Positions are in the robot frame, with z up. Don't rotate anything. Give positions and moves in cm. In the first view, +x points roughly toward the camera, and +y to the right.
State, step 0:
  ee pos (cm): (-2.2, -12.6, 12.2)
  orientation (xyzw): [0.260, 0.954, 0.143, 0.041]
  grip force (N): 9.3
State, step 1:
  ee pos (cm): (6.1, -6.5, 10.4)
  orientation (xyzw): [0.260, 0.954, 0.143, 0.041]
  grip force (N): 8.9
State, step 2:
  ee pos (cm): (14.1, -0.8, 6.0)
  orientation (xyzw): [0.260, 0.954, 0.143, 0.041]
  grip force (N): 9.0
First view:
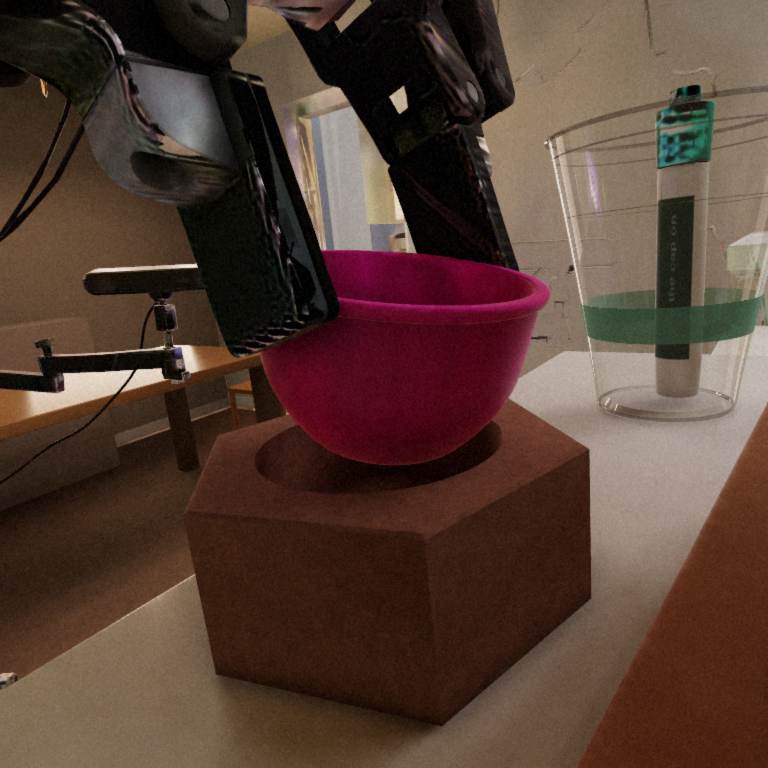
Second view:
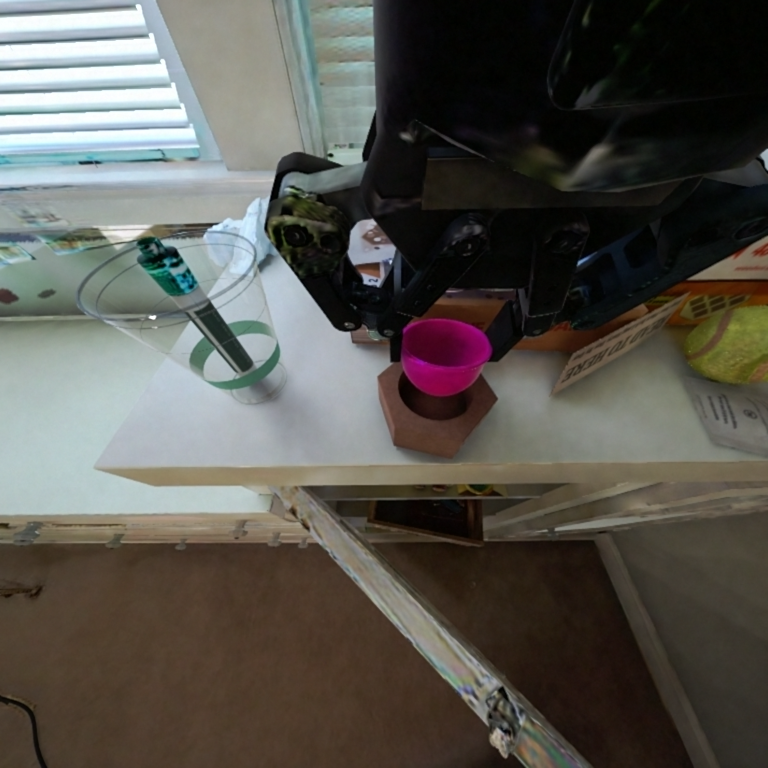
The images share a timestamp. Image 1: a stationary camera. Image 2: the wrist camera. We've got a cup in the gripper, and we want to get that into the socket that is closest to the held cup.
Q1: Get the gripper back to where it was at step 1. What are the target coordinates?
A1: (6.1, -6.5, 10.4)
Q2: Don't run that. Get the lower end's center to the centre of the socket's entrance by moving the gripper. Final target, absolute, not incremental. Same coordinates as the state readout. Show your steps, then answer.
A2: Now at (14.1, -0.8, 6.0)
Move by (-0.2, -0.2, -0.3)
x: 14.1 - 0.2 = 13.9
y: -0.8 - 0.2 = -1.0
z: 6.0 - 0.3 = 5.7
Final answer: (13.9, -1.0, 5.7)
